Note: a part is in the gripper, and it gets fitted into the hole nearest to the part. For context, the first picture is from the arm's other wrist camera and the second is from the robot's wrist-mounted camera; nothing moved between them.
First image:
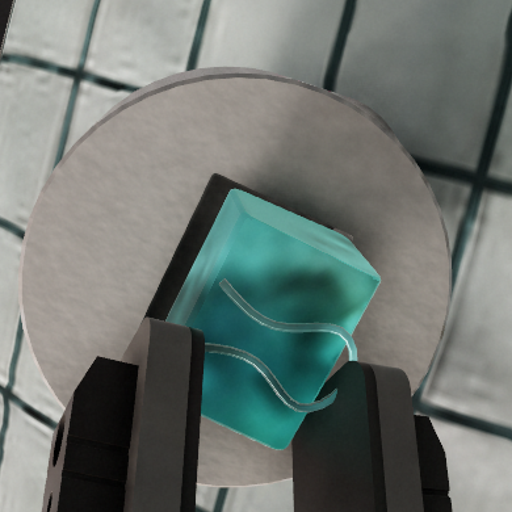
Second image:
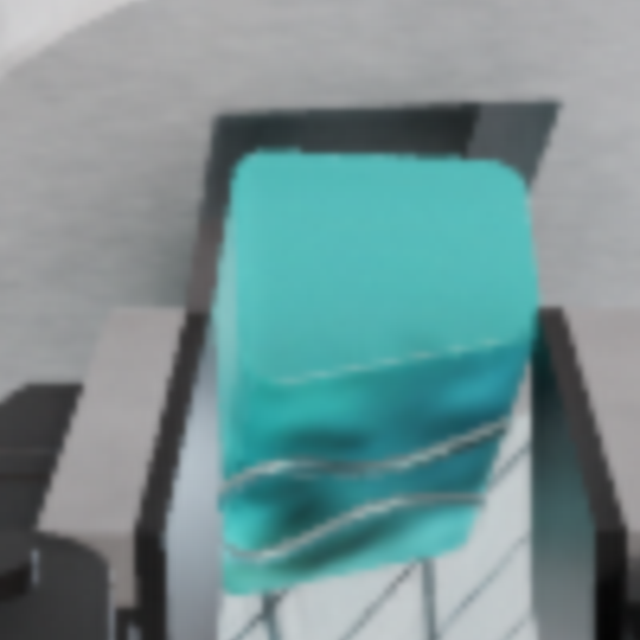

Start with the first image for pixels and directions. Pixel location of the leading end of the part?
(247, 292)
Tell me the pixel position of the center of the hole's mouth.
(239, 297)
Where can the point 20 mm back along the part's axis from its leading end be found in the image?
(272, 352)
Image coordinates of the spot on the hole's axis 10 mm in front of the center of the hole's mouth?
(244, 319)
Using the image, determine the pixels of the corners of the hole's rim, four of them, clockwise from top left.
(213, 171), (354, 236), (263, 412), (125, 355)
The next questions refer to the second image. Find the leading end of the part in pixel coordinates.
(352, 273)
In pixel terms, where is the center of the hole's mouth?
(357, 238)
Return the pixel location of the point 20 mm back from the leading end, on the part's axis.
(368, 513)
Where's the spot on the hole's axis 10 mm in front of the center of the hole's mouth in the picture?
(379, 357)
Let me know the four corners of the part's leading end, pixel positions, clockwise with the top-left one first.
(236, 146), (521, 158), (453, 383), (201, 376)
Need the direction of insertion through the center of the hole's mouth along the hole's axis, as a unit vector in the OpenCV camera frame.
[-0.13, -0.83, 0.54]
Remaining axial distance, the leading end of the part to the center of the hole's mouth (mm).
1.8 mm
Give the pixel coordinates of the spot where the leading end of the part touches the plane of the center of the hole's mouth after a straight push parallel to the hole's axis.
(348, 252)
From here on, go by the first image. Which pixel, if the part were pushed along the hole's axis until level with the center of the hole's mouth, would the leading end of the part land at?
(246, 288)
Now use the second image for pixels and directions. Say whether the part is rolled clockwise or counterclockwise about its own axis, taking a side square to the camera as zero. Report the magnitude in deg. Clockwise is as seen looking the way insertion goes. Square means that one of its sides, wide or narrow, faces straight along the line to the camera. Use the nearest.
clockwise, 9.8 degrees
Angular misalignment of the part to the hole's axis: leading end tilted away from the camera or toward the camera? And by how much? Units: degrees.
away, 4.3 degrees
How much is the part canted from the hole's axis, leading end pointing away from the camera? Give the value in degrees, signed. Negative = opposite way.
4.3
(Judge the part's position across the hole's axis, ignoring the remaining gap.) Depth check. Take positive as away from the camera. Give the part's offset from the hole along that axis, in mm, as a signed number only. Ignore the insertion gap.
+1.6
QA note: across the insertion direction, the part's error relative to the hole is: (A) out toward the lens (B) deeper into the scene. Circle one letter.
B
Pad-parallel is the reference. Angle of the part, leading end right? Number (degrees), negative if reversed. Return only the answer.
-2.8
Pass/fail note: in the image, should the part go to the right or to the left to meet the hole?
To the right
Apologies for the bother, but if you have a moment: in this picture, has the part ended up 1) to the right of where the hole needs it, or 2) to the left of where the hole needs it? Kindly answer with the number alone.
2
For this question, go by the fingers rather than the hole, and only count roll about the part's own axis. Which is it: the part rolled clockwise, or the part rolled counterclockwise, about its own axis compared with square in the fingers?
clockwise
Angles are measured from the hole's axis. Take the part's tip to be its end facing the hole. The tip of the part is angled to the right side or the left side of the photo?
It is angled to the right side.
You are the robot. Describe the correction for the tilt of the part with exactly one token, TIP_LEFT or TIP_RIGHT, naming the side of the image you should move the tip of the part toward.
TIP_LEFT
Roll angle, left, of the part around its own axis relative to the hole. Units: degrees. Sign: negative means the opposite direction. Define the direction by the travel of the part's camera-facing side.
0.1
